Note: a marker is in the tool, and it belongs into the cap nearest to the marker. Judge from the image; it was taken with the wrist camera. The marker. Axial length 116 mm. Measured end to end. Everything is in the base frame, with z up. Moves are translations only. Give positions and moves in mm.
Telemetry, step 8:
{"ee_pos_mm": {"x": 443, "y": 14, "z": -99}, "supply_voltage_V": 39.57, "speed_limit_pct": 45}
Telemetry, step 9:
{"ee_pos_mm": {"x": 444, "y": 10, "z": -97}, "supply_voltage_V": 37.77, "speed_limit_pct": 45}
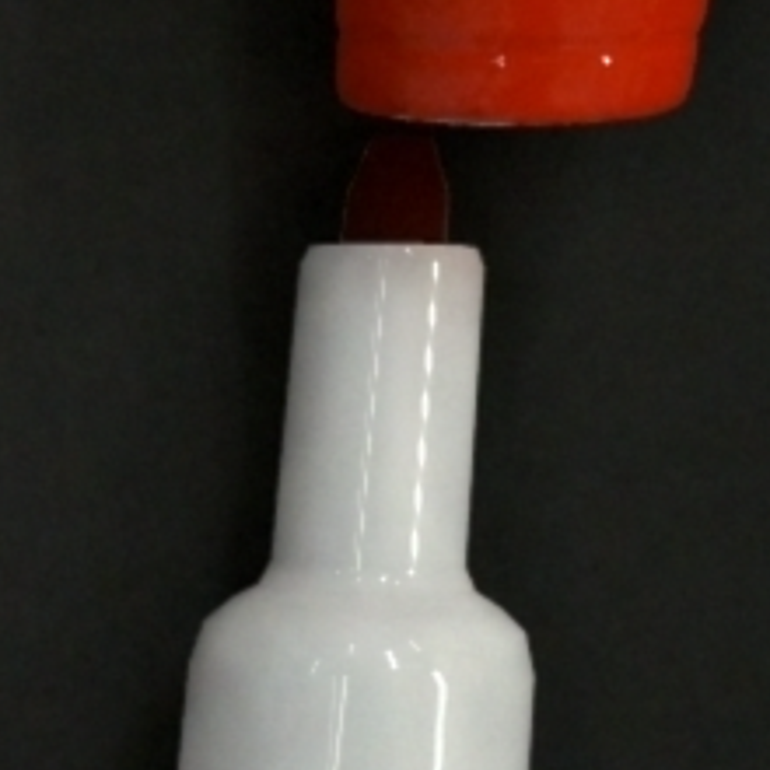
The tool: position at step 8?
{"x": 443, "y": 14, "z": -99}
